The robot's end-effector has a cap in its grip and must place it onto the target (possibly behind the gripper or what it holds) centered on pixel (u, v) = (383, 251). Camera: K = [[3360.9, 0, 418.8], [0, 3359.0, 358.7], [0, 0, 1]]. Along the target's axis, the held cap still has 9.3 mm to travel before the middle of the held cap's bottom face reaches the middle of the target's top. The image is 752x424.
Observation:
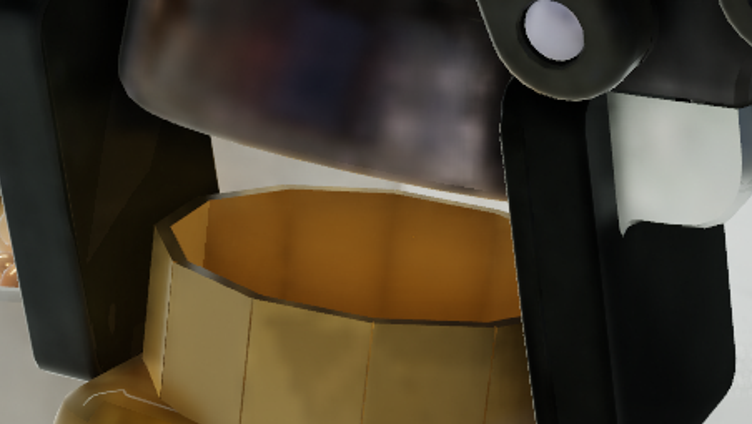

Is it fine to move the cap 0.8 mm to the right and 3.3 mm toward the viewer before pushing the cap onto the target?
Not yet. That move goes the wrong way. Tilt the cap's tail end 5° to the left and 9° toward the viewer, pivoting on its leading end. Shift the cap 0.8 mm to the right and 3.3 mm away from the viewer. Then slide it straight on.
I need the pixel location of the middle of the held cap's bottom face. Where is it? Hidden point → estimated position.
(384, 155)
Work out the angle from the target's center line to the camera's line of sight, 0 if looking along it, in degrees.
73
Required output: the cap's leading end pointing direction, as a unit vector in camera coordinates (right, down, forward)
[-0.20, 0.97, 0.16]
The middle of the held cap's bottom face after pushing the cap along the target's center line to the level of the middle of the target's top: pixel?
(372, 262)
